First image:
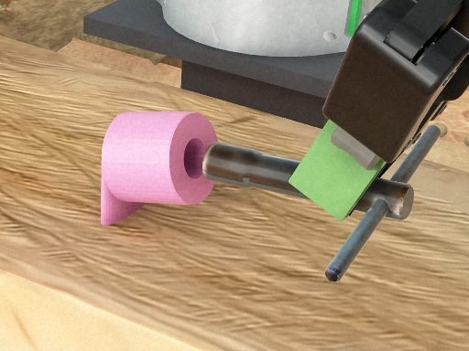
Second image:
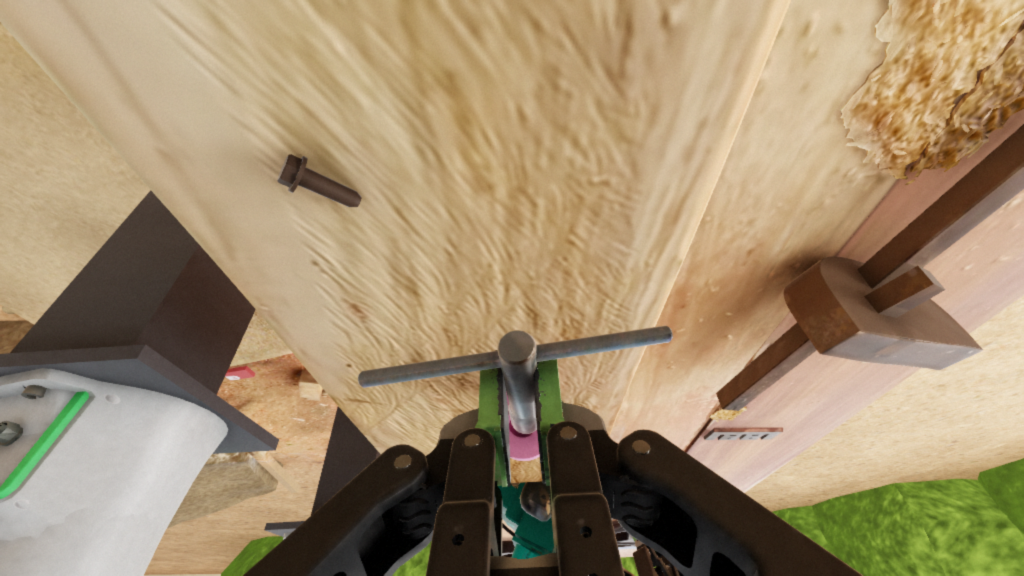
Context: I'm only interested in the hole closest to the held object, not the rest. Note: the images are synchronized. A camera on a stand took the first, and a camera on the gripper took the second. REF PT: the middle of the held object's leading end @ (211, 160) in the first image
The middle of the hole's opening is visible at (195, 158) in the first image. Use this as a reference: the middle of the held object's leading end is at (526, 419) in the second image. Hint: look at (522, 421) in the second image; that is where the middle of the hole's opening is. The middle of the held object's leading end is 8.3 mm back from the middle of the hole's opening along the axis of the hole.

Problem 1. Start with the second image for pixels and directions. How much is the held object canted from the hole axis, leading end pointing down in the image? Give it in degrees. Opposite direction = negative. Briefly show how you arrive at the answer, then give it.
Leading end at (526, 419)
50 mm back along its center line: (520, 378)
If it were straight, that would be at (525, 402)
The difference has a component of 24.8 px up in the image
At about 2.71 px/mm, that's 24.8 / 2.71 = 9.2 mm
Its rear end leans asin(9.2 / 50) = 11° that way, so its leading end points down in the image
Final answer: +11
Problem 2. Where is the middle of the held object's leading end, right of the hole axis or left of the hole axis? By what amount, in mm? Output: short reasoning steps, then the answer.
Leading end at (526, 419), hole at (522, 421)
Gap along the axis ≈ 8.3 mm
Pushed straight in, it lands at (526, 421)
Its miss has a component of 3.5 px right
Scale that way ≈ 2.01 px/mm
Offset = 3.5 / 2.01 = 1.7 mm
Final answer: Right, 1.7 mm
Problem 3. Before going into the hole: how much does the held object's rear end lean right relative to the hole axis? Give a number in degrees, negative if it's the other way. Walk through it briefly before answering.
Leading end at (526, 419)
50 mm back along its center line: (520, 378)
If it were straight, that would be at (525, 402)
The difference has a component of 4.2 px left
At about 2.68 px/mm, that's 4.2 / 2.68 = 1.6 mm
Its rear end leans asin(1.6 / 50) = 2° that way, so its leading end points right
Final answer: -2
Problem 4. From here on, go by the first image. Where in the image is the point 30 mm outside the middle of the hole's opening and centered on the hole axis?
(264, 160)
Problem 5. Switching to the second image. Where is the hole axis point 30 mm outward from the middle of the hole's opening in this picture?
(521, 412)
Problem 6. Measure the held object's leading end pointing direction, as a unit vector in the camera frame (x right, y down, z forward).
[0.07, 0.57, 0.82]
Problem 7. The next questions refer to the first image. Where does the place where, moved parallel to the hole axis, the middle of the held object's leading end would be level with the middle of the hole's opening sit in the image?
(192, 159)
